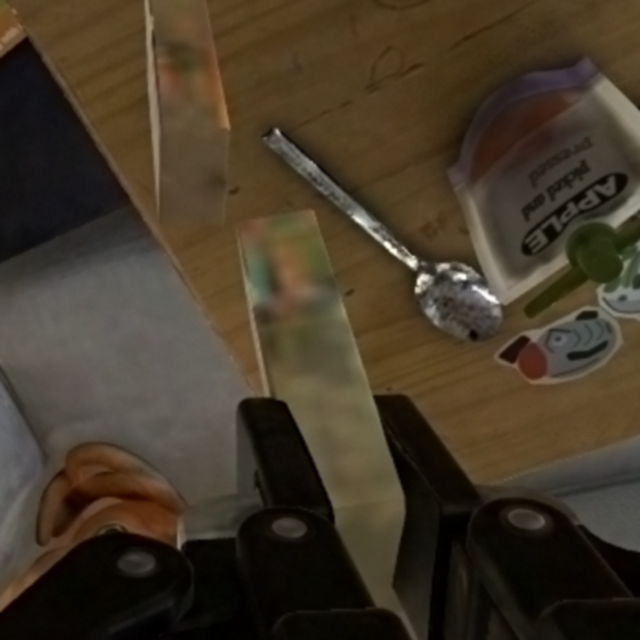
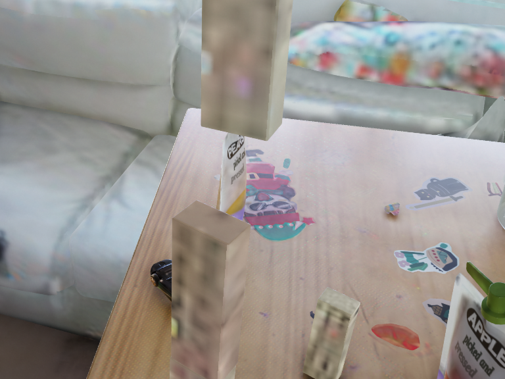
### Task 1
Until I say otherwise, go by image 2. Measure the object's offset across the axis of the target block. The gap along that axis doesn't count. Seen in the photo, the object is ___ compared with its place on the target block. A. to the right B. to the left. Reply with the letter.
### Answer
A
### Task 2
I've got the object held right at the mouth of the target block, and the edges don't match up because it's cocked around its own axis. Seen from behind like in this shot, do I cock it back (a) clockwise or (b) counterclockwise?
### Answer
a
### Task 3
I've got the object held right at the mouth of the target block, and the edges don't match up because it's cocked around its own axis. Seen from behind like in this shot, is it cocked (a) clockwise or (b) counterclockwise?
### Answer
b
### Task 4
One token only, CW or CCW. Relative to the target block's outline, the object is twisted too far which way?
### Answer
CCW
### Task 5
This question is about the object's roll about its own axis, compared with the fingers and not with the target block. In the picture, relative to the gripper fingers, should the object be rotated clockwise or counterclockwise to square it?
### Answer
It should be rotated clockwise.
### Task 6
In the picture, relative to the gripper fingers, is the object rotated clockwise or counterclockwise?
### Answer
It's rotated counterclockwise.
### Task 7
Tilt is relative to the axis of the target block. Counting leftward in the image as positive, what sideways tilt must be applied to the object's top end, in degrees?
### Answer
-2°
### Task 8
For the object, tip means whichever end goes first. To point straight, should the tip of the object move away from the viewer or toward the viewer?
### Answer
away
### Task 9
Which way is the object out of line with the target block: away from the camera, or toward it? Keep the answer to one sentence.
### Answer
It is out of line away from the camera.
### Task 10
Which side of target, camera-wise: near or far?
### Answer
Far.
